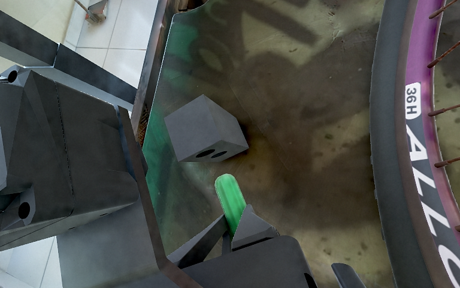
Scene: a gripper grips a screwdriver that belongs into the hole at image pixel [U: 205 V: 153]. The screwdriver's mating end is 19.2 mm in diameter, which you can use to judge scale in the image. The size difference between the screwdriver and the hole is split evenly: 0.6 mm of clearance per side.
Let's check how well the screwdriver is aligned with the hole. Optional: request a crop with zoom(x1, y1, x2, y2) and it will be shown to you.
zoom(150, 90, 290, 230)
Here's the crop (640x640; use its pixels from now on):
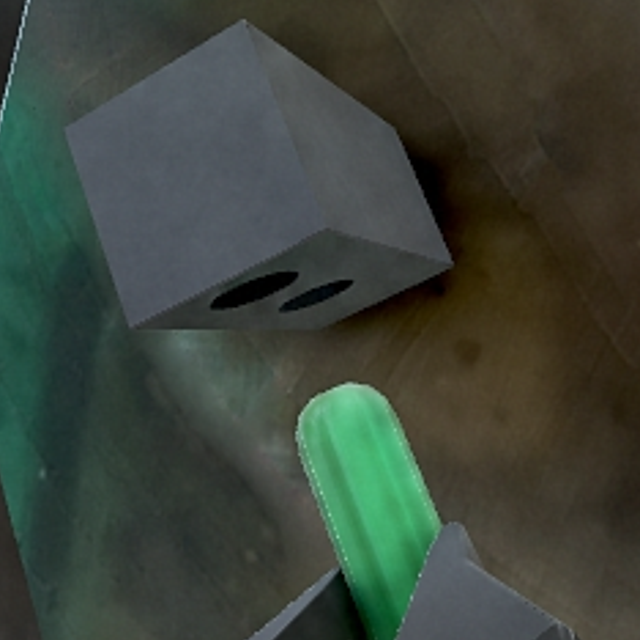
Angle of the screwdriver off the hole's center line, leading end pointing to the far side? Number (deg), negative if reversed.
2
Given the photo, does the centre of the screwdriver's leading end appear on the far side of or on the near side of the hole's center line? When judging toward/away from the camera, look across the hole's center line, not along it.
Near side
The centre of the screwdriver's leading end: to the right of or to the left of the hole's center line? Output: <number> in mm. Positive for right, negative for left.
7.3
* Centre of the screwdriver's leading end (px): (330, 389)
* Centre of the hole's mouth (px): (254, 290)
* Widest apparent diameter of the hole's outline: 96 px
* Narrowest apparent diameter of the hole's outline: 21 px
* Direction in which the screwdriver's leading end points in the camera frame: [-0.38, -0.89, 0.25]
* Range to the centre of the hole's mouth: 18.0 cm
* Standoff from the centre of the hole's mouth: 27.2 mm
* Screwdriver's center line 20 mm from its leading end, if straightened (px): (369, 491)
